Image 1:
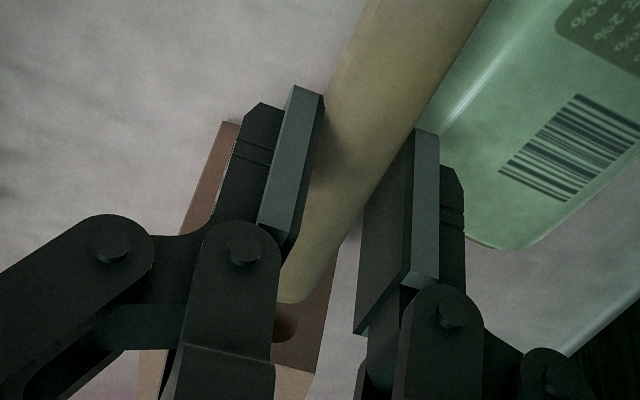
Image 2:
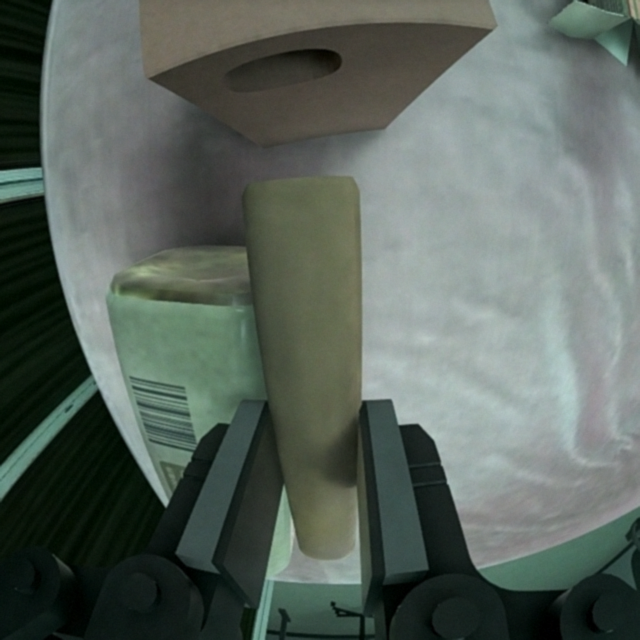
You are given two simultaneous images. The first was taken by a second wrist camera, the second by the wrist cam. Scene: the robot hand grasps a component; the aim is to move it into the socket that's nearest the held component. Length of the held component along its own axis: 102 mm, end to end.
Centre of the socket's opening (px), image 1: (263, 317)
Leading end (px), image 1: (276, 279)
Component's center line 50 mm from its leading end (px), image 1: (347, 149)
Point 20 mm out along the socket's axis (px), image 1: (276, 274)
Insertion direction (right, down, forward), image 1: [-0.21, 0.65, 0.73]
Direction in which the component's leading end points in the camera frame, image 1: [-0.32, 0.60, 0.73]
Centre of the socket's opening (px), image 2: (282, 71)
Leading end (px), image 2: (299, 180)
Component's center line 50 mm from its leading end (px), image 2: (318, 437)
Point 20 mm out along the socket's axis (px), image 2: (304, 189)
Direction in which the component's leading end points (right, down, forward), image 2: [-0.05, -0.92, -0.38]
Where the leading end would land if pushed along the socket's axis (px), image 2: (279, 72)
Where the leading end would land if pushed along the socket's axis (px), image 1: (265, 318)
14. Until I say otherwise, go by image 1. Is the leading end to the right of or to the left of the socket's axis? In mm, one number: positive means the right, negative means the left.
+0.5
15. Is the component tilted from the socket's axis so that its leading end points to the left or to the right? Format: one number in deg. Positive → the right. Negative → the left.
-7
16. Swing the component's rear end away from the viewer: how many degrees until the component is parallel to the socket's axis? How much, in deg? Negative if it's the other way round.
0
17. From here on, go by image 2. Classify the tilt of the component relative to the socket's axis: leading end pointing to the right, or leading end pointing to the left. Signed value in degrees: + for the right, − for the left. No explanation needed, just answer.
+7
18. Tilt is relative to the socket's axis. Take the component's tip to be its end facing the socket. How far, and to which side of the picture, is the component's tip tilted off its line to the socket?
7° to the right
